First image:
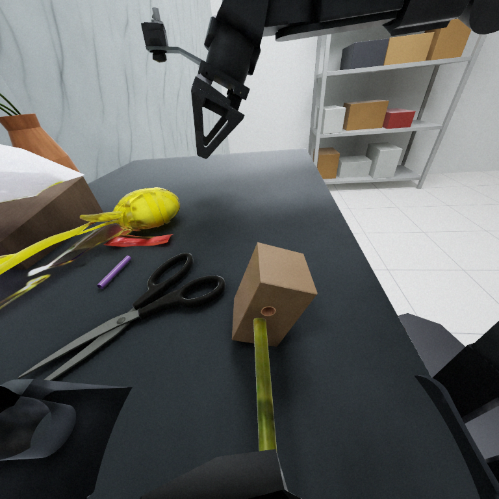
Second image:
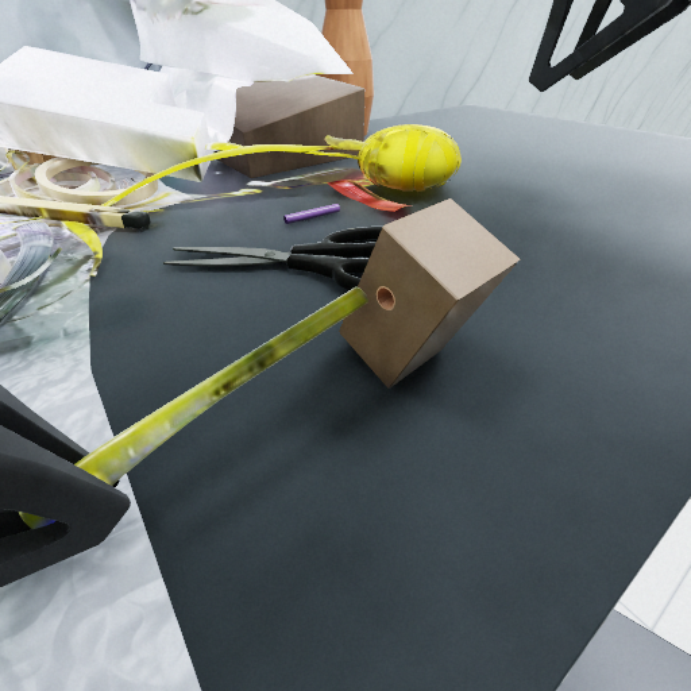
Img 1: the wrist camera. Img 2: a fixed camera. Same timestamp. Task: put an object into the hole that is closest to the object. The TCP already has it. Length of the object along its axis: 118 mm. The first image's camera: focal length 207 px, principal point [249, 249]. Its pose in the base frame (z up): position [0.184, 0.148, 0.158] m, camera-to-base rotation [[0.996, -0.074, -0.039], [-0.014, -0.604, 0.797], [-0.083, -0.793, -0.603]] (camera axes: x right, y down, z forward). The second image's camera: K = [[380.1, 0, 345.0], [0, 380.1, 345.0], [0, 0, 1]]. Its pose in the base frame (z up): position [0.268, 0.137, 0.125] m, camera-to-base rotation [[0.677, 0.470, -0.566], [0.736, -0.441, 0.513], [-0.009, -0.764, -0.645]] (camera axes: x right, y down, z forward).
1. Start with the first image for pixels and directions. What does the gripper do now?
Tilt the object's back end 7° toward the viewer, pivoting on its leading end. Shift the object 5.9 mm to the right and 2.0 mm away from the viewer. Then guide it straight in.
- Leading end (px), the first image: [259, 318]
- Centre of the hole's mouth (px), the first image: [268, 311]
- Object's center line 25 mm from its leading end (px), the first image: [261, 362]
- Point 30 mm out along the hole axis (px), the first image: [273, 359]
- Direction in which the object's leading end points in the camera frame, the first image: [-0.02, -0.70, 0.71]
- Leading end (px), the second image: [362, 294]
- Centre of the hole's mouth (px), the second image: [385, 298]
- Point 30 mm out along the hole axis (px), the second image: [325, 331]
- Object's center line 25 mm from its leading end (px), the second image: [312, 327]
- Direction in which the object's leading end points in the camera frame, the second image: [0.73, -0.53, 0.42]
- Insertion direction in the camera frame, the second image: [0.74, -0.44, 0.51]
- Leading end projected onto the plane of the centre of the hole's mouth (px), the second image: [374, 288]
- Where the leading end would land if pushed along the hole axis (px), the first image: [259, 310]
